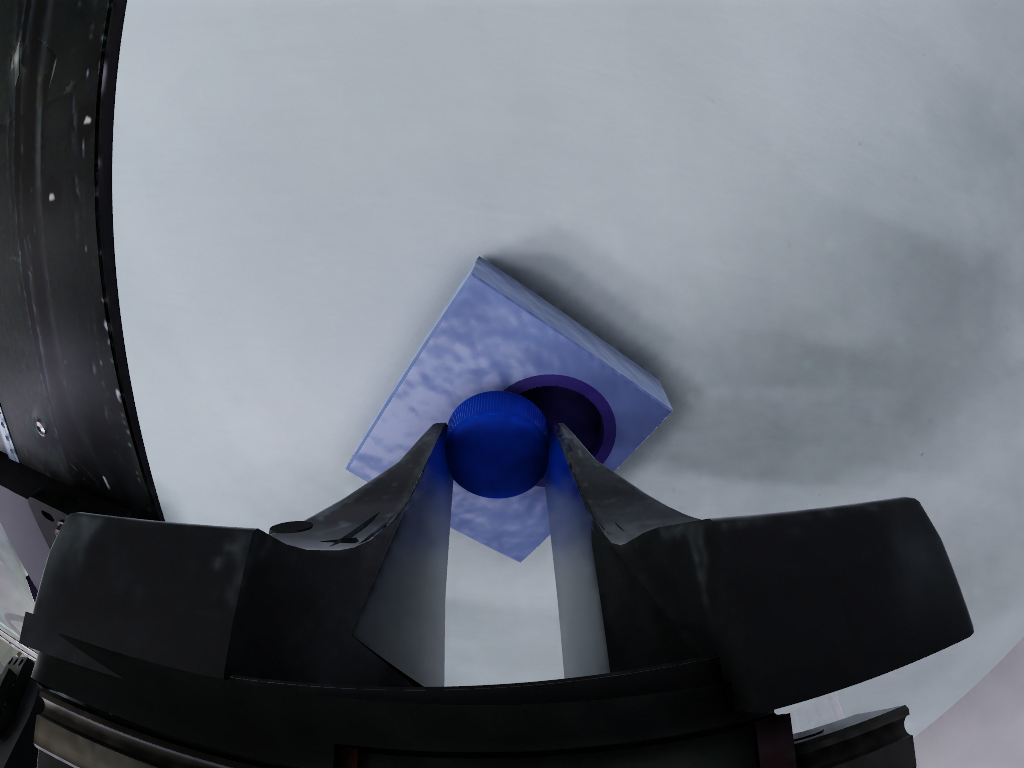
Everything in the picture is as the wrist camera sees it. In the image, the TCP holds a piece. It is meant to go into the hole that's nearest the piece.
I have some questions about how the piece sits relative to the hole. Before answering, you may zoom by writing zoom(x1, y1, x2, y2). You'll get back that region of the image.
zoom(330, 260, 710, 640)
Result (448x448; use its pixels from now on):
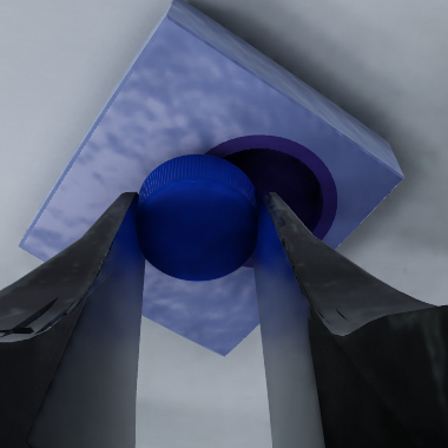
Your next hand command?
Swing the piece's back end 3 degrees left, pivoting on its leading end. Shift the piece 15.6 mm right. Then push it straight in.
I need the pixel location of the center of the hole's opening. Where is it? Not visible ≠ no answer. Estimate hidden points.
(258, 205)
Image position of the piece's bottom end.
(197, 207)
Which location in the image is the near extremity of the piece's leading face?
(198, 153)
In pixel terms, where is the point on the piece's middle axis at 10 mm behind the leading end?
(197, 229)
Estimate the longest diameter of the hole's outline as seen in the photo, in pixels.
129 px
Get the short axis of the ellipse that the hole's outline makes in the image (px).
108 px
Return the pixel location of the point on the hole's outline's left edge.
(194, 203)
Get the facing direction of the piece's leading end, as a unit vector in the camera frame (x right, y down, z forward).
[-0.01, -0.45, 0.89]
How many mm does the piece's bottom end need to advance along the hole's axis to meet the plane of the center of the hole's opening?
2.3 mm
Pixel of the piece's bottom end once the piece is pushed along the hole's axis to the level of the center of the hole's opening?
(198, 202)
